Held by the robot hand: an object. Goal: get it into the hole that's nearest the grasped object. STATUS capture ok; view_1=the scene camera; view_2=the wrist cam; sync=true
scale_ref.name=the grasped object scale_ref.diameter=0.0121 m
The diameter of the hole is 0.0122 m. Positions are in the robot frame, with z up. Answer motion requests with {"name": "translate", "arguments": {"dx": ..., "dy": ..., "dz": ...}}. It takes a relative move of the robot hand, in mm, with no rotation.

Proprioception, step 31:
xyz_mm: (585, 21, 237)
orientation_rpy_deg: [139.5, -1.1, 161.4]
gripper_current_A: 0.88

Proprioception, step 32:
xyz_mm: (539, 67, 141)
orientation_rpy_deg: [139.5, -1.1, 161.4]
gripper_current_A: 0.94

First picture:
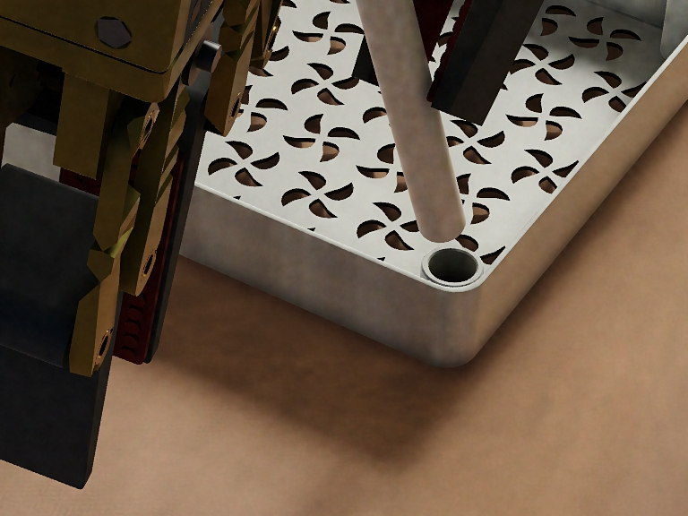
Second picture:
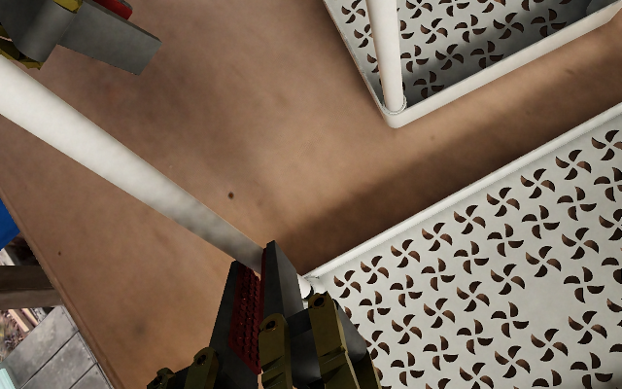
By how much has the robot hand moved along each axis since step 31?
(-46, 46, -96)

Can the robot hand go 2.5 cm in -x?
{"name": "translate", "arguments": {"dx": -25, "dy": 0, "dz": 0}}
